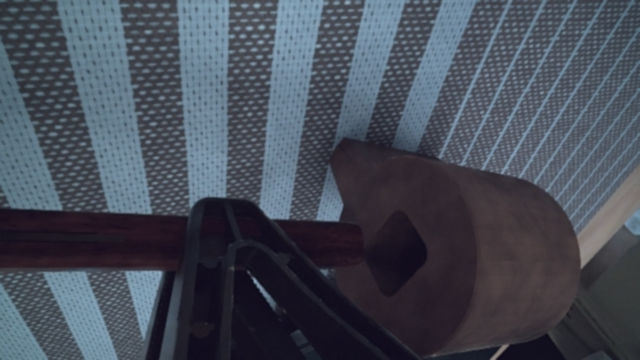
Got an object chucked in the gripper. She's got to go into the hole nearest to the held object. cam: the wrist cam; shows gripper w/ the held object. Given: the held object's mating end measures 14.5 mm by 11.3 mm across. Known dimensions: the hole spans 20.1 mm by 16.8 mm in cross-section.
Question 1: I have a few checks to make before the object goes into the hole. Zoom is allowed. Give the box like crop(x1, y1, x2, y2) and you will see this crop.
crop(290, 160, 480, 350)
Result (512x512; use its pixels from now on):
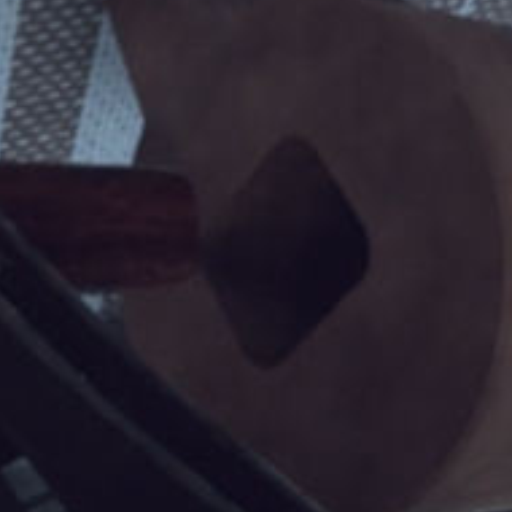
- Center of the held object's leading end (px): [159, 232]
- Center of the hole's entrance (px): [278, 252]
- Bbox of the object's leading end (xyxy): [114, 173, 209, 290]
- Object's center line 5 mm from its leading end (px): [118, 231]
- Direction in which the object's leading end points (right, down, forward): [0.81, 0.10, 0.58]
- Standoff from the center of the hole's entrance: 9.3 mm
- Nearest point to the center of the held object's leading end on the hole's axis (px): [206, 249]
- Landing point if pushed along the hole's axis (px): [229, 235]
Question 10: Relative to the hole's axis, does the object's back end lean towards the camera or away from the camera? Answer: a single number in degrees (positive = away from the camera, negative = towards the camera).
0
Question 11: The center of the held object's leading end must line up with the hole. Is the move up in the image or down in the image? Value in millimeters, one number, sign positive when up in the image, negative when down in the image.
-1.5
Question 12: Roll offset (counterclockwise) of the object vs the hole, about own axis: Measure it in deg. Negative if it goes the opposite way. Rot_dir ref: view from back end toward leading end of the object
-32
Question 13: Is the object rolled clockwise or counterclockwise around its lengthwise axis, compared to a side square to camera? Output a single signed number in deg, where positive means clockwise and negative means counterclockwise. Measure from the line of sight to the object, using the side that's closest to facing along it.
-7
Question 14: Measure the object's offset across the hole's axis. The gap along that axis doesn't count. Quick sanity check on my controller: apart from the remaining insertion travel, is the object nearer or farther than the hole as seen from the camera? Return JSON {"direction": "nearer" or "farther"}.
{"direction": "farther"}
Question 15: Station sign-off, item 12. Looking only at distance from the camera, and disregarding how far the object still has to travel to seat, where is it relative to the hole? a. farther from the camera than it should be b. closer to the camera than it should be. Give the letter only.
a
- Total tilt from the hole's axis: 1°
